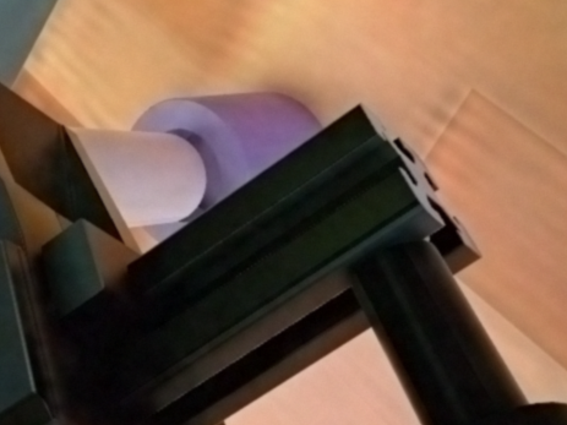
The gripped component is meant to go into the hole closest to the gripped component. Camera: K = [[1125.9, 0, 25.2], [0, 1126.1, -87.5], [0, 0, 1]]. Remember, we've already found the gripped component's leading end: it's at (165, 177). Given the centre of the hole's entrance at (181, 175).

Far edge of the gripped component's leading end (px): (126, 183)
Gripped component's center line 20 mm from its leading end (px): (118, 178)
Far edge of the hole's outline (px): (145, 181)
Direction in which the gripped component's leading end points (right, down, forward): [0.48, 0.19, 0.86]
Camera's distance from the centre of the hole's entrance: 20.8 cm
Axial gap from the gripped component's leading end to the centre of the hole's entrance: 5.3 mm
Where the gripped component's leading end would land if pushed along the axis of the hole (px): (182, 174)
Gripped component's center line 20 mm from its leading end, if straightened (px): (93, 189)
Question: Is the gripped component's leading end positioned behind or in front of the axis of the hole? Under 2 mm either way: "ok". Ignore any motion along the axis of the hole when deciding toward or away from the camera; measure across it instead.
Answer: ok
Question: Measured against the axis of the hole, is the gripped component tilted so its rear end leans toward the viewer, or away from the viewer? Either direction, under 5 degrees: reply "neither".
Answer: Toward
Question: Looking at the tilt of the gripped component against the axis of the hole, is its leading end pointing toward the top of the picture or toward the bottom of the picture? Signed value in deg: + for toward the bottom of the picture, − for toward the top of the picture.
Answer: 2.9
